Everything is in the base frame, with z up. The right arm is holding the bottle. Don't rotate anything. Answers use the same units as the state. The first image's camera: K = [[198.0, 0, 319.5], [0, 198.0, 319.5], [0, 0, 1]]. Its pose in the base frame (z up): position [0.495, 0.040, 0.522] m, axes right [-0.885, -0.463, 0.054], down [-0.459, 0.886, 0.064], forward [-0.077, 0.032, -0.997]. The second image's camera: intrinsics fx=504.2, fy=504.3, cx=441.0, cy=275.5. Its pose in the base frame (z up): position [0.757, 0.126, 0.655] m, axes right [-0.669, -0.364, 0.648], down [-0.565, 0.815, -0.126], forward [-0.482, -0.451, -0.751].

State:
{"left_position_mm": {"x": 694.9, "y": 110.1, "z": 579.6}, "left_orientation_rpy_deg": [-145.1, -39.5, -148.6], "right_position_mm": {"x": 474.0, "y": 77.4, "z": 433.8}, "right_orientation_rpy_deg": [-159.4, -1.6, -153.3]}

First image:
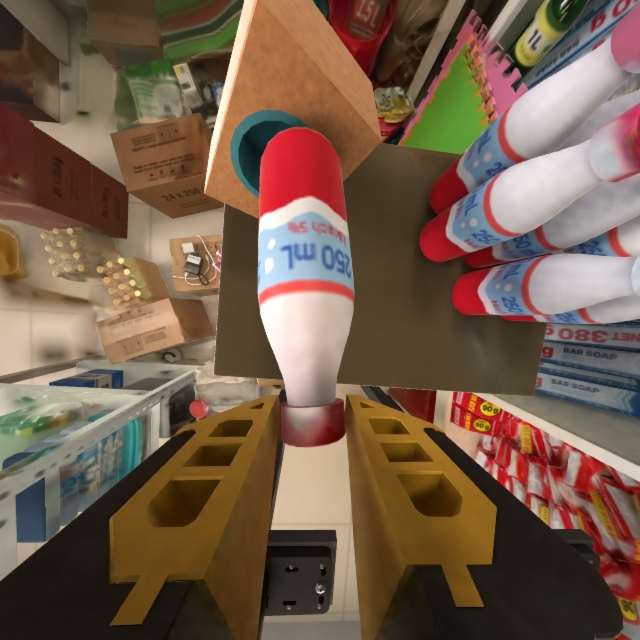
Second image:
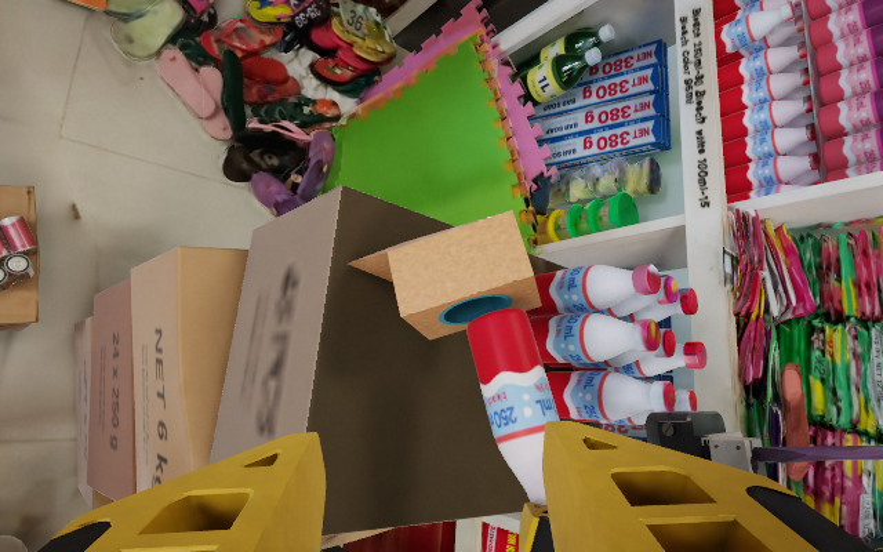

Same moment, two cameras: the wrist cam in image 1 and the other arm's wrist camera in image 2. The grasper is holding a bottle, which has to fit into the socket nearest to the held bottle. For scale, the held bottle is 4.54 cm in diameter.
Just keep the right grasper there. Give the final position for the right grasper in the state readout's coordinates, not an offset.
{"x": 474.0, "y": 77.4, "z": 433.8}
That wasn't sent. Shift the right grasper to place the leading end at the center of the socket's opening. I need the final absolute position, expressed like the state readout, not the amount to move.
{"x": 488.2, "y": 78.8, "z": 426.5}
